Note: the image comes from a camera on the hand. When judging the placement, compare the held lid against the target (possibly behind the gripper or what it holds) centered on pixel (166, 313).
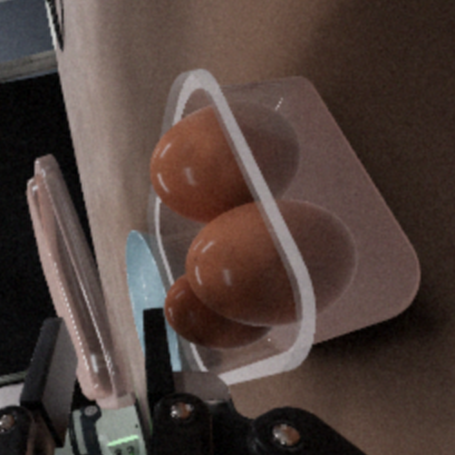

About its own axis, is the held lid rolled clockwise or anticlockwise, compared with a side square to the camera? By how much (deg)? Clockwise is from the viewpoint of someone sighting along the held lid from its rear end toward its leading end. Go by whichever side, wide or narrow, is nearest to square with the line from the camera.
anticlockwise, 18°

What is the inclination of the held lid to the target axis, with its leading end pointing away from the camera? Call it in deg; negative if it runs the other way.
+8

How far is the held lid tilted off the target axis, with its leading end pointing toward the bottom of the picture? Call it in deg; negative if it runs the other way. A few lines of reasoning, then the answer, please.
Leading end at (83,299)
10 mm back along its center line: (63,305)
If it were straight, that would be at (63,303)
The difference has a component of 1.6 px toward the bottom of the picture
At about 2.1 px/mm, that's 1.6 / 2.1 = 0.8 mm
Its rear end leans asin(0.8 / 10) = 5° that way, so its leading end points toward the top of the picture
Final answer: -5

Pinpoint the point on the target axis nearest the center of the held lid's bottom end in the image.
(90,330)

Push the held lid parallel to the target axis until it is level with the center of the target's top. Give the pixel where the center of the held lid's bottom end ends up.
(155,282)

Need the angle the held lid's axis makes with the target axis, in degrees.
9°
